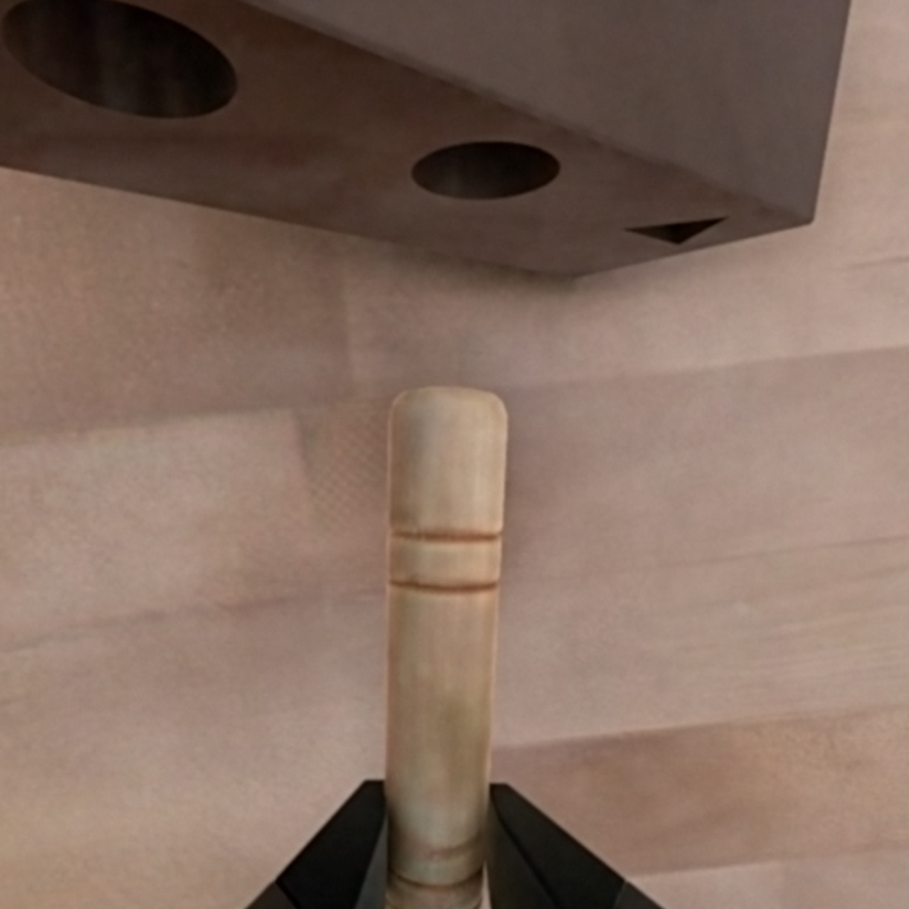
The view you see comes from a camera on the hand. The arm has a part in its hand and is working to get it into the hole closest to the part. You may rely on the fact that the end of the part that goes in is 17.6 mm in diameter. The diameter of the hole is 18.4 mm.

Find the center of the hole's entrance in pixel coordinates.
[484, 174]
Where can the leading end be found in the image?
[448, 390]
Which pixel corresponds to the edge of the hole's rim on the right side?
[560, 172]
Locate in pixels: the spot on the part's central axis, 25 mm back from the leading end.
[444, 561]
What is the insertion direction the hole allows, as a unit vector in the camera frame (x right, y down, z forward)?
[0.01, -0.96, -0.28]
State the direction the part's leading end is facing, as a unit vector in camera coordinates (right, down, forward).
[0.02, -0.98, -0.19]
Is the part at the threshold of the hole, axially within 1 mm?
no
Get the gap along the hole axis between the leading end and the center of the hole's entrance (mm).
25 mm
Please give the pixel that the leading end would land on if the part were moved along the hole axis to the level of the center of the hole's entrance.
[451, 189]
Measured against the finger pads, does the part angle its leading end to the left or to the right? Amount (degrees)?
left, 1°
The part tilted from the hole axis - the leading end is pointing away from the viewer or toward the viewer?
away
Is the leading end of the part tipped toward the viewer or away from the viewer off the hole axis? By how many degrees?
away, 5°
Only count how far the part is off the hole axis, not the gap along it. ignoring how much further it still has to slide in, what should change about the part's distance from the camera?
make it closer
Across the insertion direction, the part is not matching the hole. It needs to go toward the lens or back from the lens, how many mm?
Toward the lens, 5 mm.
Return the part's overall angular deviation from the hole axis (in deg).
5°
